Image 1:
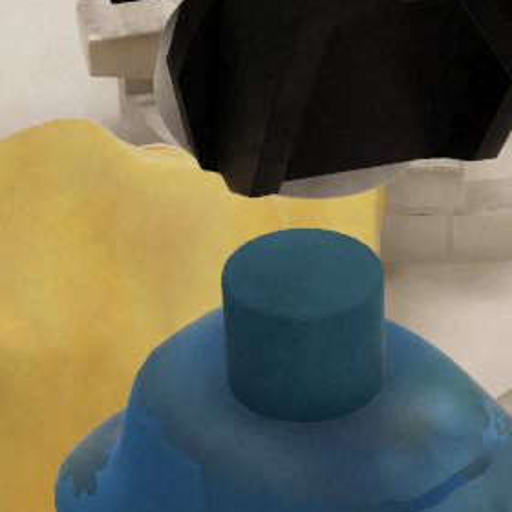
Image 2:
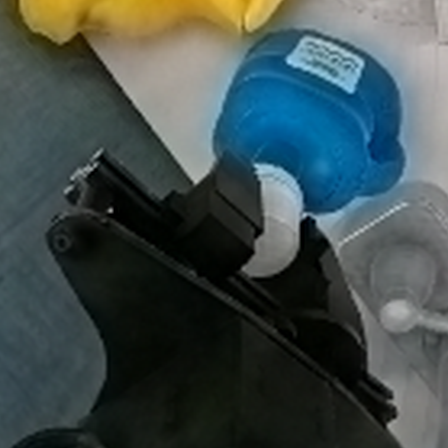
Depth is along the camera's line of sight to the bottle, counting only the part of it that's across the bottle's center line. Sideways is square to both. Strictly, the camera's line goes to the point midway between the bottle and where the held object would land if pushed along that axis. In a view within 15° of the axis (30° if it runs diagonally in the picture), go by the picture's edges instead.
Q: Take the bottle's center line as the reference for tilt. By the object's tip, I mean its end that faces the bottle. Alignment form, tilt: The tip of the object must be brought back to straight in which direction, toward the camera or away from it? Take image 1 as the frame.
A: The tip must be brought back 11° toward the camera.
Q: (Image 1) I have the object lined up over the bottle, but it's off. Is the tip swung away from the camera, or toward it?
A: Away from the camera.
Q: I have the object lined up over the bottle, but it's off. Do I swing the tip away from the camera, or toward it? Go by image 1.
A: Toward the camera.
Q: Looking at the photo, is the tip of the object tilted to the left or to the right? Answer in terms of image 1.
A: To the left.
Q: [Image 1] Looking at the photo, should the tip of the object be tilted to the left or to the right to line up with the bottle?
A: To the right.
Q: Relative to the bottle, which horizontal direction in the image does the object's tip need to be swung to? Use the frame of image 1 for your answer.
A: Right
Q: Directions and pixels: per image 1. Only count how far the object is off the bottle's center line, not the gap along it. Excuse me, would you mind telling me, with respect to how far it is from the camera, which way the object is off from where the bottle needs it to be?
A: Too near the camera
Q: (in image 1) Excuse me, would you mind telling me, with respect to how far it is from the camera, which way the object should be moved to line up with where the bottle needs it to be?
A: Farther from the camera
